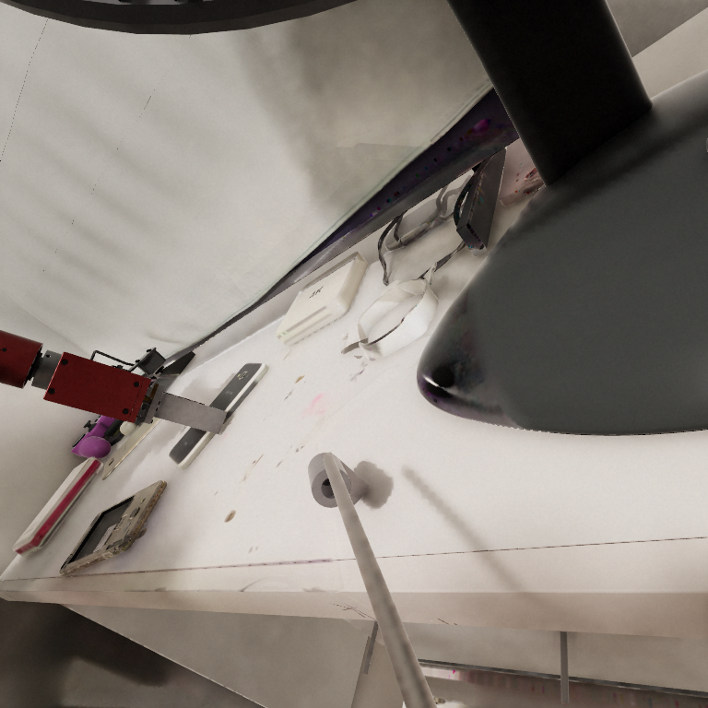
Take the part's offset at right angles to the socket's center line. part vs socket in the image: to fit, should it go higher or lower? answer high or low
low

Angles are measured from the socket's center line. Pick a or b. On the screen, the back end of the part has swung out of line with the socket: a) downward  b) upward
a

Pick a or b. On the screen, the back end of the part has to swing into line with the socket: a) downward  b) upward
b

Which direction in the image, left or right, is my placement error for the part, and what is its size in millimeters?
Left, 3.7 mm

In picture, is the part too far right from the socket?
No

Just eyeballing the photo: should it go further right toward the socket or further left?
It should go further right.

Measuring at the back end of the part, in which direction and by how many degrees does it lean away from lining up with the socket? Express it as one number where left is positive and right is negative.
-2°
